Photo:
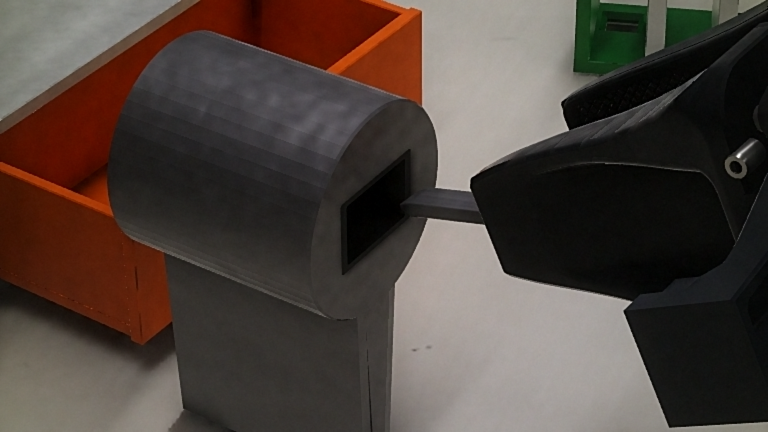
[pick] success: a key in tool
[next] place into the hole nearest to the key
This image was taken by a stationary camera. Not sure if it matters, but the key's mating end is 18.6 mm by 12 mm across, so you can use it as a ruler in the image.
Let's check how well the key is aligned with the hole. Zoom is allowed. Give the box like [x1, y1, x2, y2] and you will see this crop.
[300, 80, 560, 340]
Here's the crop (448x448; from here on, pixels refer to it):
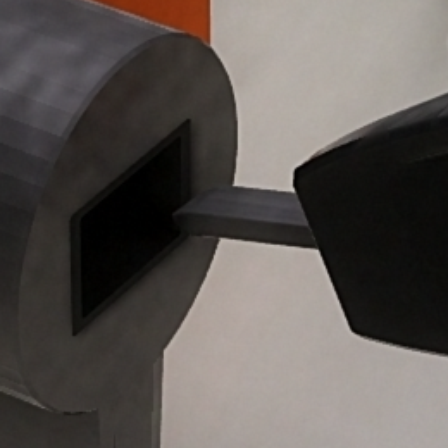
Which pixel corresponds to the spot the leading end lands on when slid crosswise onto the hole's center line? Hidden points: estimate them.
(142, 230)
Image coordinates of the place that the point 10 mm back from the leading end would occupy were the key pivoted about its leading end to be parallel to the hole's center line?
(259, 234)
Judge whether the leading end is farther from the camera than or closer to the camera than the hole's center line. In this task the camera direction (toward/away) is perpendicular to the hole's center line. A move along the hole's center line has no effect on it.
farther
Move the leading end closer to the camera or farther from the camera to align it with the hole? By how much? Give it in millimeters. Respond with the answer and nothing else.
8 mm closer
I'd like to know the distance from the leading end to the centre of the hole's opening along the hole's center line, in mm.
2
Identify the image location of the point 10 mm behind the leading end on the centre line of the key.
(257, 215)
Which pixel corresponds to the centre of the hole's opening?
(131, 226)
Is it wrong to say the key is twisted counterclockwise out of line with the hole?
Yes
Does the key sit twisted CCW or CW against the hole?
It sits twisted 3.1° CW.
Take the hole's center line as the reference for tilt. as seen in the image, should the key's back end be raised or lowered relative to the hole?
it should be lowered.
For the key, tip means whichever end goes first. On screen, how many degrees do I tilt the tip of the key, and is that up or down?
11.2°, up
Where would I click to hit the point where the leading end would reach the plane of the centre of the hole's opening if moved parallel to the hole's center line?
(175, 203)
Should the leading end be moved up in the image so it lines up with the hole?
no
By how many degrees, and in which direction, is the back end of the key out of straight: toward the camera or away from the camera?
9.6°, toward the camera
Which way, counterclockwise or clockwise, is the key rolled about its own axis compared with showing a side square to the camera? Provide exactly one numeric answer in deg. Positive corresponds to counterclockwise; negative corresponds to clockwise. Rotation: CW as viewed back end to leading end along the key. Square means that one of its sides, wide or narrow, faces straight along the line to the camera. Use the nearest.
28.8
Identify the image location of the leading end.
(186, 207)
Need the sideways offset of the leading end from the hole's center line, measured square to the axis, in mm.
9
